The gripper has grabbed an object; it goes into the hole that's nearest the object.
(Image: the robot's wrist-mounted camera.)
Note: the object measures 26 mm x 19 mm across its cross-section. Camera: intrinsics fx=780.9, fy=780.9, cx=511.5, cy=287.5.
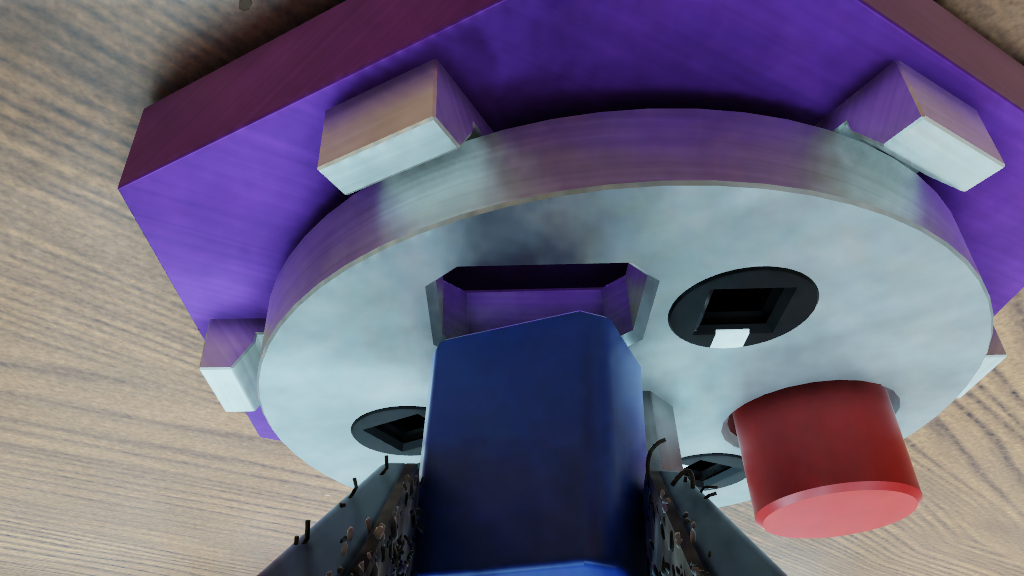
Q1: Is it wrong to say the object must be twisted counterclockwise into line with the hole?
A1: Yes

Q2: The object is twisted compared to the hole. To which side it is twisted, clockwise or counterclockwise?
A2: Counterclockwise

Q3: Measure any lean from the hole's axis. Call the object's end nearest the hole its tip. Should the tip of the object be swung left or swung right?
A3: It should be swung left.

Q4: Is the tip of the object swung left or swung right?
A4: It's swung right.

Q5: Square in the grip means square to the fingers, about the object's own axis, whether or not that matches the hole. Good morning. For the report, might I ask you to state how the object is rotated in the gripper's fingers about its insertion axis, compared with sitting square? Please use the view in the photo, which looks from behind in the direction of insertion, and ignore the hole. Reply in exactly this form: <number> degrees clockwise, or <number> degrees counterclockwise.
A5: 24 degrees counterclockwise

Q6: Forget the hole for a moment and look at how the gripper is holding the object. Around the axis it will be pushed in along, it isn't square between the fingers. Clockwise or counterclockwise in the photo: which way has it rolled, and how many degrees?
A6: counterclockwise, 24 degrees

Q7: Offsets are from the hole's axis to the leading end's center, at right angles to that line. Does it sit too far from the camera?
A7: Yes.

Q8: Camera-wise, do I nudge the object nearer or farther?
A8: nearer

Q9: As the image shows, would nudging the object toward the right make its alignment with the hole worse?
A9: No

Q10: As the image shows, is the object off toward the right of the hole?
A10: No
